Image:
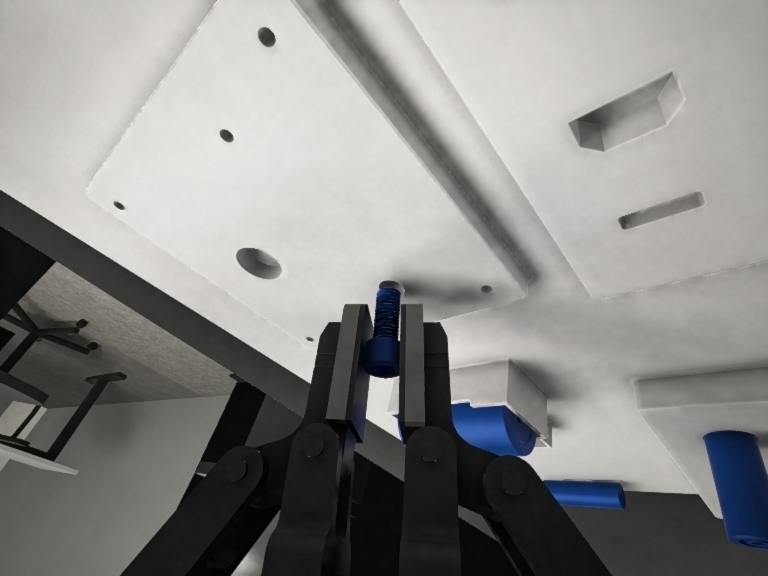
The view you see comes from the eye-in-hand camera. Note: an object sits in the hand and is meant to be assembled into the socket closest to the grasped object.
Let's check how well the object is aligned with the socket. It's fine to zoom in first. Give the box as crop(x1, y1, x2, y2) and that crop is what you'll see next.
crop(330, 240, 460, 370)
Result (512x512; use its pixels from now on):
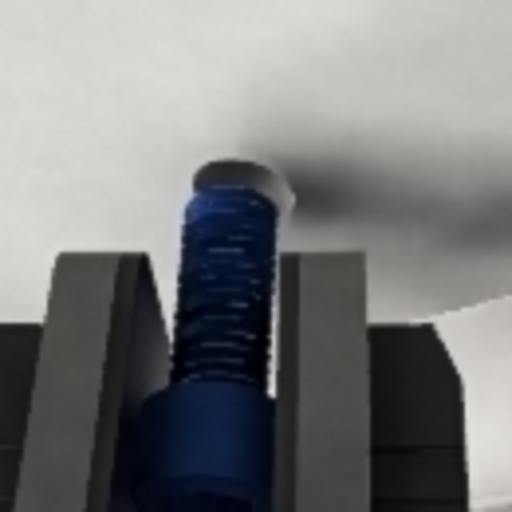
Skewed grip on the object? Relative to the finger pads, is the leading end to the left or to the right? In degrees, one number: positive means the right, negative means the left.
0.3
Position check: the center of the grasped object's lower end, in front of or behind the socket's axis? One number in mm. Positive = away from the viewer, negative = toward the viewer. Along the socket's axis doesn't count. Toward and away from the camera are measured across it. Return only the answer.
-1.7
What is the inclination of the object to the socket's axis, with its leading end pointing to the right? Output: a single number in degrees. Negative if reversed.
-9.2
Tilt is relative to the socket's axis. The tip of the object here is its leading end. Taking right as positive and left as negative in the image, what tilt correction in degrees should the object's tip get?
9.2°
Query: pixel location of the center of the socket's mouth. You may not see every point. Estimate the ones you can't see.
[242, 192]
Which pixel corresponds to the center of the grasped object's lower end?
[231, 209]
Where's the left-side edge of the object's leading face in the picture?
[184, 203]
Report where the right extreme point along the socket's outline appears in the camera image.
[291, 206]
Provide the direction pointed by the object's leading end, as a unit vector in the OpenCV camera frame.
[0.07, -0.81, 0.59]
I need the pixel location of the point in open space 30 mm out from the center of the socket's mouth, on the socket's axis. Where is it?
[161, 492]
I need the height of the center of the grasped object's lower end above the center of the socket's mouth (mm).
3.3
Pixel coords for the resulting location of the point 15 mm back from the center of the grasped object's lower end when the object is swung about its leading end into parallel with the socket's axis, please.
[191, 354]
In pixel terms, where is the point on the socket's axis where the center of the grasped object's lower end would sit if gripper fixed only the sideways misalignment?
[234, 222]
